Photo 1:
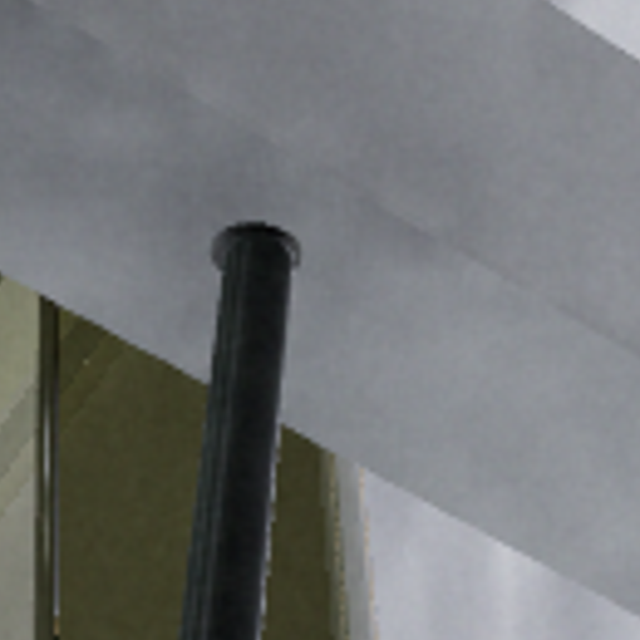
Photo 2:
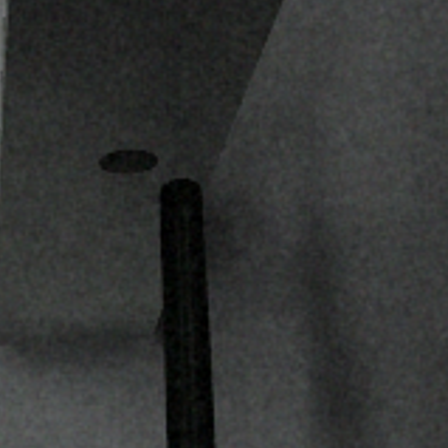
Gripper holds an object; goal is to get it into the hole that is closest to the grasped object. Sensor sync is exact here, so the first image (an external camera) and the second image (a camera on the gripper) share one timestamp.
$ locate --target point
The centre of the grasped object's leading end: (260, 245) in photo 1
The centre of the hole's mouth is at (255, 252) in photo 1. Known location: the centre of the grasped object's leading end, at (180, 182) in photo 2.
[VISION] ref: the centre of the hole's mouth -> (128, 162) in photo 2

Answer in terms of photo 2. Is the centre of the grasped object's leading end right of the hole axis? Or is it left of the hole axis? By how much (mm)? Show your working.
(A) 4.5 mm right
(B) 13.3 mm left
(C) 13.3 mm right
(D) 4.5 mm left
Leading end at (180, 182), hole at (128, 162)
Gap along the axis ≈ 3.6 mm
Pushed straight in, it lands at (178, 149)
Its miss has a component of 50.9 px right
Scale that way ≈ 11.24 px/mm
Offset = 50.9 / 11.24 = 4.5 mm
=> A
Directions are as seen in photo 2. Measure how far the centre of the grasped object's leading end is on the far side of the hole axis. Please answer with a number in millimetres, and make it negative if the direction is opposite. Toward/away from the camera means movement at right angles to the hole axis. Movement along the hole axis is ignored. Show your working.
Photo 2: leading end at (180, 182), hole at (128, 162)
Photo 1: leading end at (260, 245), hole at (255, 252)
Let g be the gap along the axis, d the offset away from photo 2's camera, and s the offset to the right in photo 2
s ≈ 4.5 mm
In photo 2 it looks 2.2 mm out along the axis: 0.89 g + 0.45 d - 0.01 s = 2.2
In photo 1 it looks 0.2 mm across the axis (right is positive): 0.88 d + 0.48 s = 0.2
Solving: g = 3.6 mm, d = -2.2 mm
=> -2.2
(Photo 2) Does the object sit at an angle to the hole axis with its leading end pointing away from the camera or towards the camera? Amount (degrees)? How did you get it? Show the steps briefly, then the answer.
Leading end at (180, 182)
10 mm back along its center line: (184, 277)
If it were straight, that would be at (185, 277)
The difference has a component of 0.6 px towards the camera
At about 4.02 px/mm, that's 0.6 / 4.02 = 0.1 mm
Its rear end leans asin(0.1 / 10) = 1° that way, so its leading end points away from the camera
=> away, 1°
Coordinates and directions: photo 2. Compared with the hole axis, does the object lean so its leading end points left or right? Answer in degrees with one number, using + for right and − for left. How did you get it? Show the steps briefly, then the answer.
Leading end at (180, 182)
10 mm back along its center line: (184, 277)
If it were straight, that would be at (185, 277)
The difference has a component of 1.1 px left
At about 11.54 px/mm, that's 1.1 / 11.54 = 0.1 mm
Its rear end leans asin(0.1 / 10) = 1° that way, so its leading end points right
=> 1
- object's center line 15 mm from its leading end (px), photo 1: (237, 461)
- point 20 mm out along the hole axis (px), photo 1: (232, 538)
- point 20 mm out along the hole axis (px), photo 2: (137, 351)
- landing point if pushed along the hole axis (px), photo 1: (264, 196)
